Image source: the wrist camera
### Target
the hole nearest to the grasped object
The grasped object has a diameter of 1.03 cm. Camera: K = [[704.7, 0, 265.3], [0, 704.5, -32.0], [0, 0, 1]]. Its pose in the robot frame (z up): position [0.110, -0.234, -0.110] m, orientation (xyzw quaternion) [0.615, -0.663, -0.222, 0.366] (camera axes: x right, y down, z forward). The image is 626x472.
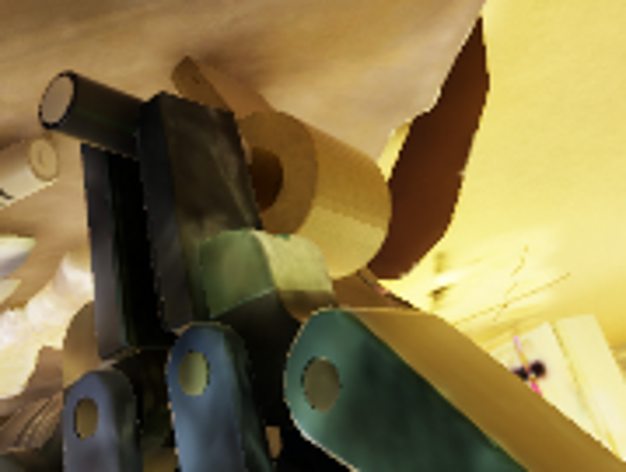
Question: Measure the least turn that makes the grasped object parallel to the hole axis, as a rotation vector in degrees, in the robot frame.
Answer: [1, -1, -3]
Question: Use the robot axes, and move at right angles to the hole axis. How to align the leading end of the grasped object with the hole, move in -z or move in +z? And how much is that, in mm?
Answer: 1 mm -z
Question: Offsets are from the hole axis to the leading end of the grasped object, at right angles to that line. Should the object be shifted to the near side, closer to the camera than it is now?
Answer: No
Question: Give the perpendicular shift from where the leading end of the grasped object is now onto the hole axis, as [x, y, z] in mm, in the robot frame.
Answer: [-2.3, 2.9, -0.9]
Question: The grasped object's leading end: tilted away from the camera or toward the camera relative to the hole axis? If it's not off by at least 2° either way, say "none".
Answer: Toward
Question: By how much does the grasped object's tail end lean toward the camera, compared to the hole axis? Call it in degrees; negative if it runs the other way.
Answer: -3
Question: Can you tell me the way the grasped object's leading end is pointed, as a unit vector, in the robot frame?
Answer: [-0.76, -0.65, 0.03]
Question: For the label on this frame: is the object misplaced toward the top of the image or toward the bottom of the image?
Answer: Top
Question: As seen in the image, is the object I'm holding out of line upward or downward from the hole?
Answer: upward
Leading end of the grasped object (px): (235, 164)
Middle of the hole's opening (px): (256, 180)
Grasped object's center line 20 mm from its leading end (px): (164, 138)
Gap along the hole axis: 12 mm
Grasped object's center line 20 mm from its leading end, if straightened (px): (168, 138)
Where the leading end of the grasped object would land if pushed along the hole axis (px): (270, 177)
